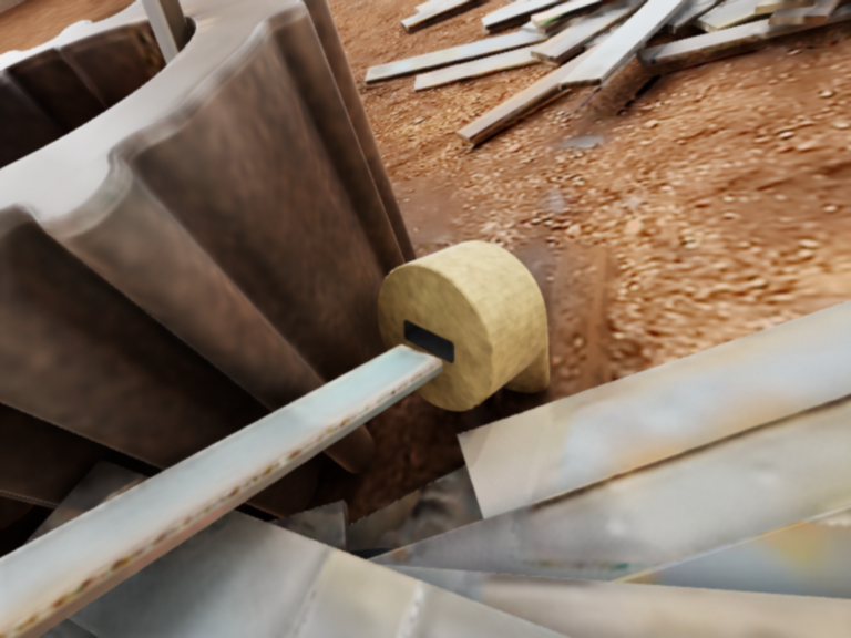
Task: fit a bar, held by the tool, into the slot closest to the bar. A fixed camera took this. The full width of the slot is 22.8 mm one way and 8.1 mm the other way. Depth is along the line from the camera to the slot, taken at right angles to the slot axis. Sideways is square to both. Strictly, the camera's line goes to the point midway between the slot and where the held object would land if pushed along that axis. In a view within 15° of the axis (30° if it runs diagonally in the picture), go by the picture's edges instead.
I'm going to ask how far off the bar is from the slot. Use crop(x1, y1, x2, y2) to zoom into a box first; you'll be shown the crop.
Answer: crop(260, 220, 570, 530)
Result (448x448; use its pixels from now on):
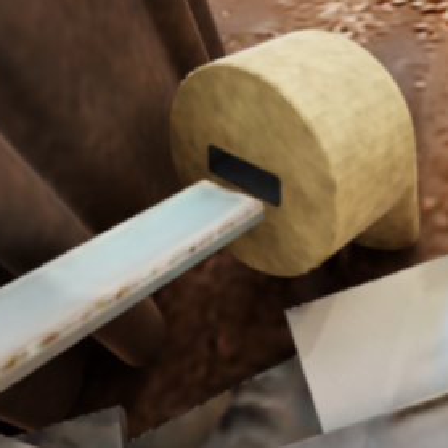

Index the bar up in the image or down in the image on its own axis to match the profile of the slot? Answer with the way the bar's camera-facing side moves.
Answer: Down
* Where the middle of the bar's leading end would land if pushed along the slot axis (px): (258, 183)
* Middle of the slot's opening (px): (242, 174)
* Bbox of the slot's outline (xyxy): [210, 145, 278, 206]
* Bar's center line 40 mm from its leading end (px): (86, 285)
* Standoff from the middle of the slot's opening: 9.2 mm
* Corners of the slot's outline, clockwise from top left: (210, 145), (278, 177), (277, 206), (211, 172)
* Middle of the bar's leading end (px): (231, 199)
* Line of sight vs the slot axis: 52°
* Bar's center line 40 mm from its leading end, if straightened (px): (84, 285)

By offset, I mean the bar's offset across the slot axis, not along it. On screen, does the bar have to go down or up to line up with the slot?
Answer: Up

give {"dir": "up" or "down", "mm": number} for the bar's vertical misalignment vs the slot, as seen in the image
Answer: {"dir": "down", "mm": 3.8}
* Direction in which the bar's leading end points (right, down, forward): [0.68, -0.34, 0.65]

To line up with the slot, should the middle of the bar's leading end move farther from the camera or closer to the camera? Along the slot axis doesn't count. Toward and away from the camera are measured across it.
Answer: Farther

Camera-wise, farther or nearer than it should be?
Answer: Nearer
